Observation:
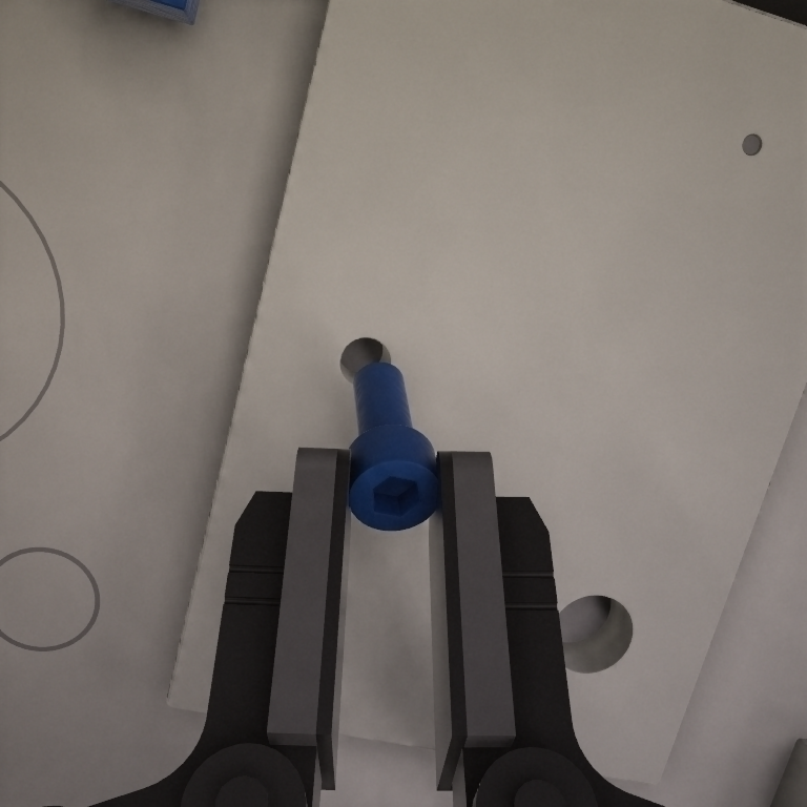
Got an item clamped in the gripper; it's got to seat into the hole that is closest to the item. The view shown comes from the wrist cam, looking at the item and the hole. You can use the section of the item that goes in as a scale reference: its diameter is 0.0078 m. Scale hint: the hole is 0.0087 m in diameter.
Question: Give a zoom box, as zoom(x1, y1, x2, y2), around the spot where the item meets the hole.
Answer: zoom(220, 240, 520, 540)
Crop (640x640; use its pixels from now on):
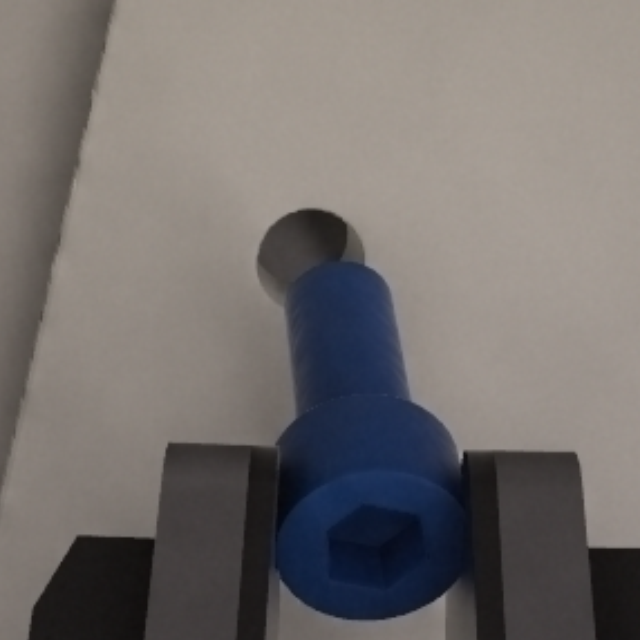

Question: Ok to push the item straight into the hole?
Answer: Not yet. Swing the item's tail end 21.4° toward the top of the picture, pivoting on its leading end. Shift the item 2 mm toward the bottom of the picture. Then push it straight in.
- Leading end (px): (338, 302)
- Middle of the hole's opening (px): (310, 262)
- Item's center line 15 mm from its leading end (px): (356, 430)
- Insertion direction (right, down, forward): [-0.13, -0.24, 0.96]
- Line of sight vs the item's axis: 34.5°
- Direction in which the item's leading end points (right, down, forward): [-0.10, -0.58, 0.81]

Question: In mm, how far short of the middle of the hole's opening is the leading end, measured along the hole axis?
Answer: Unclear when looking along the axis: about 10 to 27 mm. A side view would settle it.
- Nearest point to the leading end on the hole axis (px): (337, 325)
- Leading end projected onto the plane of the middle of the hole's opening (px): (311, 242)
